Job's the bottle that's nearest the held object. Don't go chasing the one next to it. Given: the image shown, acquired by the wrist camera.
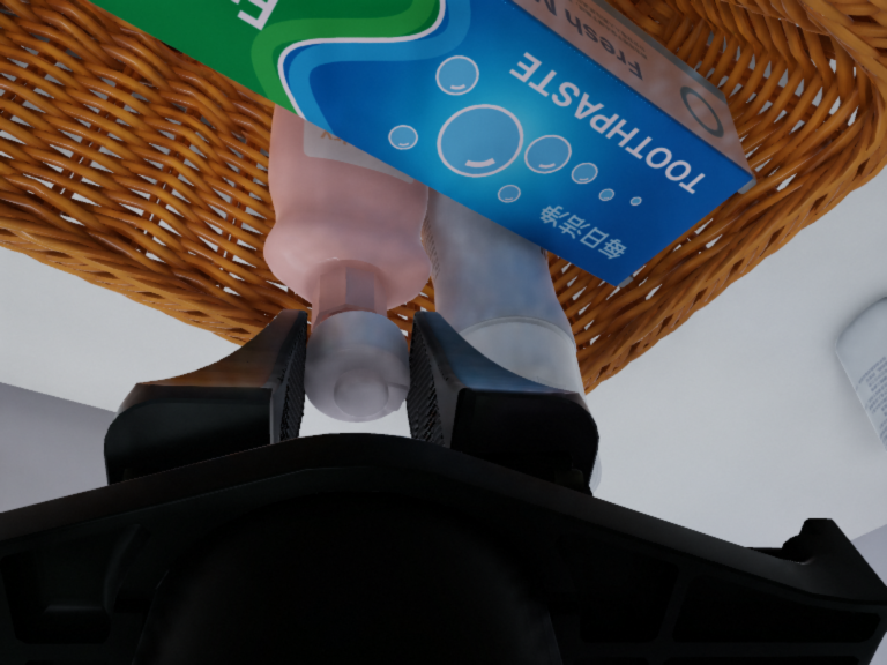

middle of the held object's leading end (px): [357, 348]
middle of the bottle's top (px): [348, 329]
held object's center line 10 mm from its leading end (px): [357, 374]
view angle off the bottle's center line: 49°
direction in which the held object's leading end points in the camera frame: [-0.08, -0.63, 0.77]
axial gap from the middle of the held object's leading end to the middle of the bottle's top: 10.1 mm
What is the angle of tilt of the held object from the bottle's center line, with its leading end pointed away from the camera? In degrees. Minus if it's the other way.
10
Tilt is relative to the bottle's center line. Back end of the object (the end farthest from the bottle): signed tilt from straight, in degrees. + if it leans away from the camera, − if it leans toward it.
-10°
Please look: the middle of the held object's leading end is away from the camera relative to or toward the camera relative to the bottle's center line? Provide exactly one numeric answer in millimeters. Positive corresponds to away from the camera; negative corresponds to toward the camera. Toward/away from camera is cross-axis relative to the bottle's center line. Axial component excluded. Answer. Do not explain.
-4.3
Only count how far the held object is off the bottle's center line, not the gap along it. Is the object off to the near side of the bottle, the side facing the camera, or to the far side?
near
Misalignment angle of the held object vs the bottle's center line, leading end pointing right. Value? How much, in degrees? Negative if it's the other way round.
1
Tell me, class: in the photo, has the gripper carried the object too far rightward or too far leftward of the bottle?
It has carried it too far rightward.
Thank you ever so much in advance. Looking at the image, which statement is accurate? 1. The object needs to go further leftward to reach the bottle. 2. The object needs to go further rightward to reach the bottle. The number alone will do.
1
